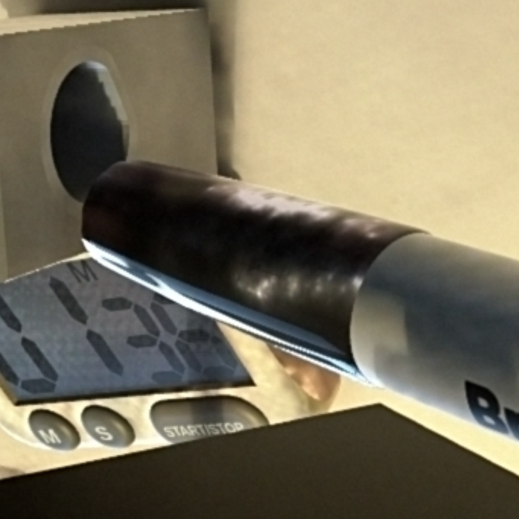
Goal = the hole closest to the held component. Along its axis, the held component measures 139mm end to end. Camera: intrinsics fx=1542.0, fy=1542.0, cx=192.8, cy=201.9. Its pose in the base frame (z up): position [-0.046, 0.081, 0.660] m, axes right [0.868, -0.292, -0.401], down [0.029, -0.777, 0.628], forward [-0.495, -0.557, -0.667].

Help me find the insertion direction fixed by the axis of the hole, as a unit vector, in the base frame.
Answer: [-1.00, 0.00, 0.00]
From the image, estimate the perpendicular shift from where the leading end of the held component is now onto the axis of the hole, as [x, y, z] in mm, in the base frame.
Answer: [0.0, 7.4, -8.6]
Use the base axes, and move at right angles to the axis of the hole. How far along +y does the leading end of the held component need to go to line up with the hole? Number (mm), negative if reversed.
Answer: 7.4
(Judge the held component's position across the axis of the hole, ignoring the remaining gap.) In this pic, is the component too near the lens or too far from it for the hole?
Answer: Too near
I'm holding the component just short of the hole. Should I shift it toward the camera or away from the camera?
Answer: I should shift it away from the camera.
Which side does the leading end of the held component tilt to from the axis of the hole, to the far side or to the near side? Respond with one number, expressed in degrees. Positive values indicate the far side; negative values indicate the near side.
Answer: 18
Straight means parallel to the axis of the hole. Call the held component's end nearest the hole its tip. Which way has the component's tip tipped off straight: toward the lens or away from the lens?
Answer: Away from the lens, by 18°.
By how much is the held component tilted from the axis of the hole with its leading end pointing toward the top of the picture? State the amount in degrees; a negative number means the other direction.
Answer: 10
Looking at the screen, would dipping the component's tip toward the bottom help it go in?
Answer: Yes
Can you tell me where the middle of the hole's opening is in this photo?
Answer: [91, 133]
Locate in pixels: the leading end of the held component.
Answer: [122, 213]
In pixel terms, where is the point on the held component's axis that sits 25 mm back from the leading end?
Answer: [244, 255]
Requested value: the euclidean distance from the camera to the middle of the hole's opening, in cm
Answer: 22.0 cm
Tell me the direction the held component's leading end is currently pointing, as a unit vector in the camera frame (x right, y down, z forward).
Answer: [-0.66, -0.21, 0.73]
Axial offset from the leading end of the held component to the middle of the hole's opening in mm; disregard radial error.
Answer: 6.8 mm
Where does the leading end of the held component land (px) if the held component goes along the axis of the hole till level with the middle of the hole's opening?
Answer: [81, 211]
